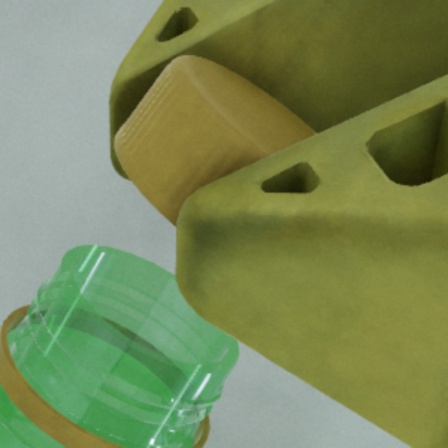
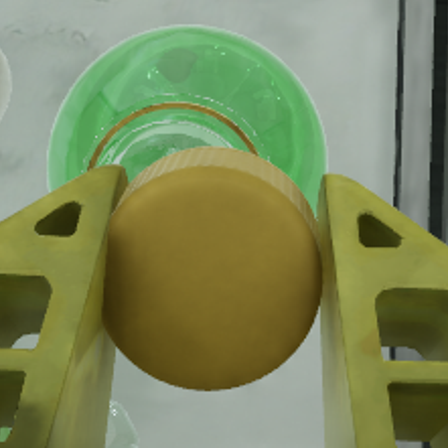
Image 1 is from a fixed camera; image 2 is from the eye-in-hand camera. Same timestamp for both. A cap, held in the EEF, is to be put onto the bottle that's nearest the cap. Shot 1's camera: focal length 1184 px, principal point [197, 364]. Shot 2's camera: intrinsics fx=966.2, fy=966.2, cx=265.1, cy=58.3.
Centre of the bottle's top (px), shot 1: [152, 306]
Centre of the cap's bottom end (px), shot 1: [213, 208]
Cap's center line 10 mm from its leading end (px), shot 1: [261, 145]
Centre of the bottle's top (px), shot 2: [170, 204]
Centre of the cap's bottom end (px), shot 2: [212, 252]
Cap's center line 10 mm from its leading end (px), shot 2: [208, 275]
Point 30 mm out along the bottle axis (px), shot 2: [154, 241]
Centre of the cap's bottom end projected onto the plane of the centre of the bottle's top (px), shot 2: [214, 236]
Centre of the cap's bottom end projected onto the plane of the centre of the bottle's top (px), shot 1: [166, 284]
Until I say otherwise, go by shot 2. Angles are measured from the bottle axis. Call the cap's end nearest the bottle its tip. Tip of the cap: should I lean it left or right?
Left.
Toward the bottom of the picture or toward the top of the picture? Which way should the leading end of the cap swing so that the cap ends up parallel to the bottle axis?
Down
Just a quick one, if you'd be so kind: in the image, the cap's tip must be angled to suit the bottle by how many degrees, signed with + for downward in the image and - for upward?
+5°
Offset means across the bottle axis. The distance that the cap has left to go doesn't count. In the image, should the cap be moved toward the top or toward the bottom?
Top
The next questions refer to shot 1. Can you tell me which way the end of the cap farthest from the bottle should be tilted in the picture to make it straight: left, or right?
Left
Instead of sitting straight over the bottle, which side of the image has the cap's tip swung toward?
Left
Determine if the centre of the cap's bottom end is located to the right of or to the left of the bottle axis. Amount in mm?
0 mm
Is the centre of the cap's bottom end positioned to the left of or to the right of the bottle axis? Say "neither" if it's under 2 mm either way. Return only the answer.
neither
